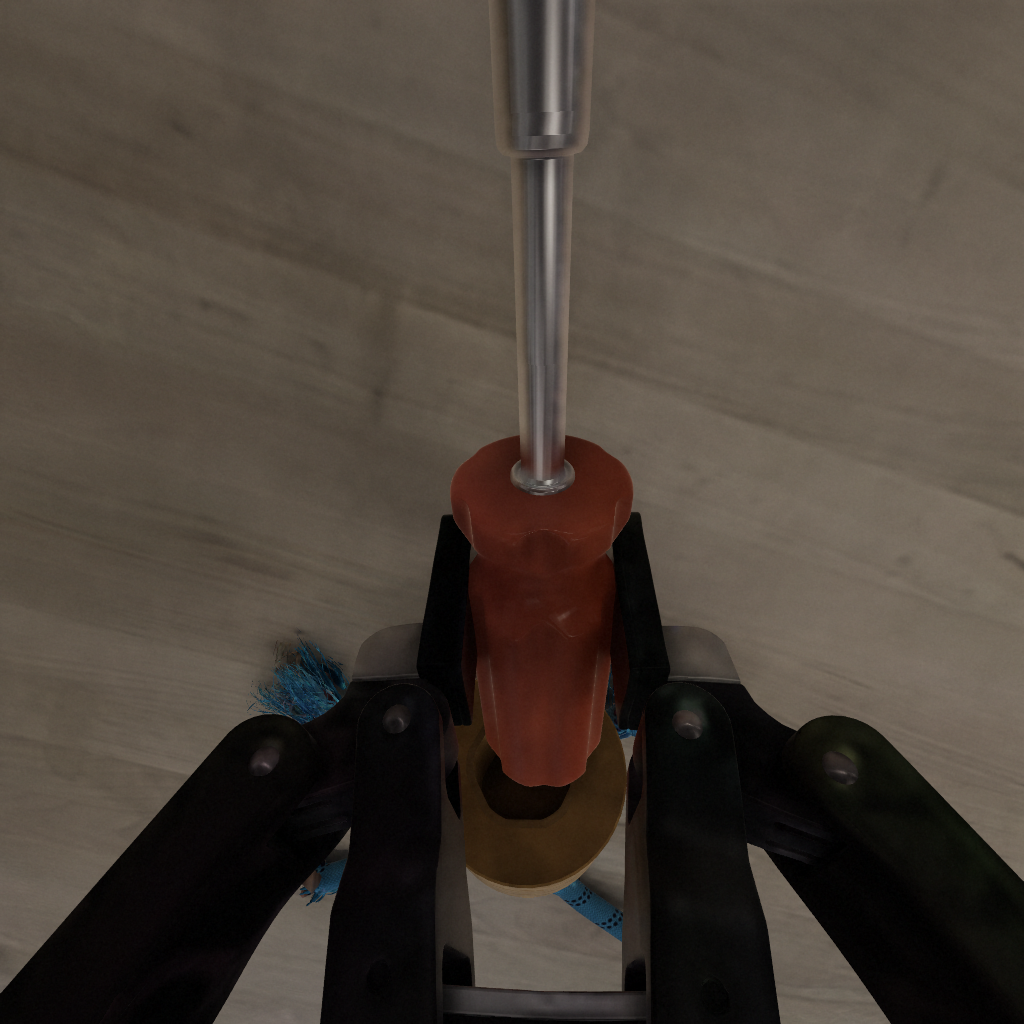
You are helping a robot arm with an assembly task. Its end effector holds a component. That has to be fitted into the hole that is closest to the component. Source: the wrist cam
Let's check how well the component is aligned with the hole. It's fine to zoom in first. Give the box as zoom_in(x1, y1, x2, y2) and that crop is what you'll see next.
zoom_in(230, 270, 840, 880)
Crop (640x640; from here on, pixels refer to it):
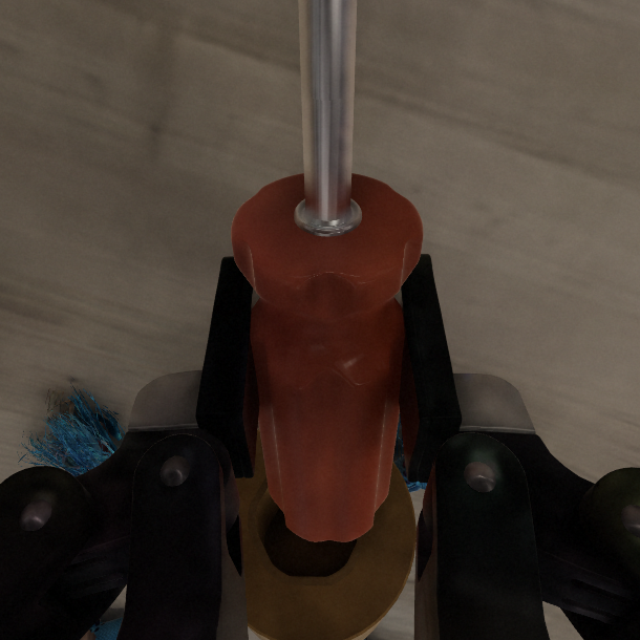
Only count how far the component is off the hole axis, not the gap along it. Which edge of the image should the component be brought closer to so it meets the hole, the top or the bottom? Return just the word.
bottom
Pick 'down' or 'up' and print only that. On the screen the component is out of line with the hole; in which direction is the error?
up
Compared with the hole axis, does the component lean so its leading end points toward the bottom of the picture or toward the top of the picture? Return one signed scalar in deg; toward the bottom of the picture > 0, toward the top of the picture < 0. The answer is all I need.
+11
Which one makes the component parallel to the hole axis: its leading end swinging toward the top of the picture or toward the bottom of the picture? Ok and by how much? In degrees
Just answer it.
Up, 11°
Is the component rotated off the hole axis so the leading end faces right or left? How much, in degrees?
0°
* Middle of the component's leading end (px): (328, 490)
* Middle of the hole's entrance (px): (309, 517)
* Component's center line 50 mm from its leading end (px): (327, 362)
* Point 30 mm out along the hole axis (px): (307, 485)
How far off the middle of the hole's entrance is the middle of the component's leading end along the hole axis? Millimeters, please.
Can't tell exactly when looking along the axis: probably 17 to 35 mm. A side view would settle it.
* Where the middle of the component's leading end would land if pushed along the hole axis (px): (327, 514)
